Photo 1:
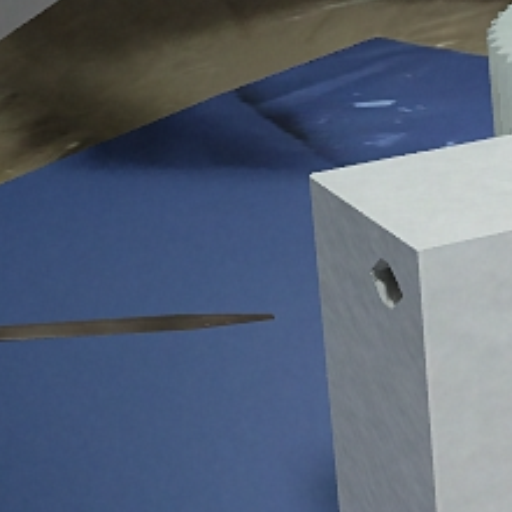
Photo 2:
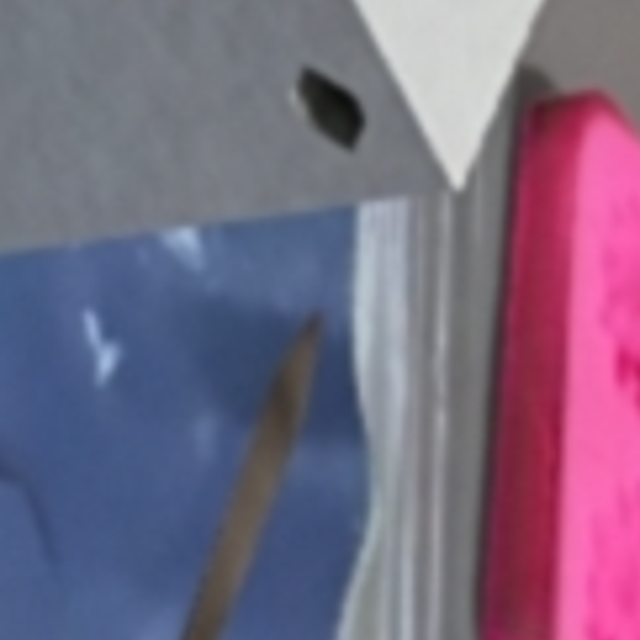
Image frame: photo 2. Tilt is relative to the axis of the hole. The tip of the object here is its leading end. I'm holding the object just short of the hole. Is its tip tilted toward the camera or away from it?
Away from the camera.
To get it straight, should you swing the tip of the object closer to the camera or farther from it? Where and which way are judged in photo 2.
closer
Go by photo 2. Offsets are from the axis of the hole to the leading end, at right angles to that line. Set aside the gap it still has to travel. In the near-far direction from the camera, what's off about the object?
It's too far from the camera.
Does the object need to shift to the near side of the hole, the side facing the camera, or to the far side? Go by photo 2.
near
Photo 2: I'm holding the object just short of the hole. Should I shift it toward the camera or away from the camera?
I should shift it toward the camera.
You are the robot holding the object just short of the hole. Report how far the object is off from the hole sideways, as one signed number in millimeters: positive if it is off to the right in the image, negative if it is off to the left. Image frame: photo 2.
+6.3 mm
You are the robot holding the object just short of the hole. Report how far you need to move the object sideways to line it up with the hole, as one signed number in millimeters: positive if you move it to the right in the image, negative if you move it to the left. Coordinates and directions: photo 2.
-6.3 mm
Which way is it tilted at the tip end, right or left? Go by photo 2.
left
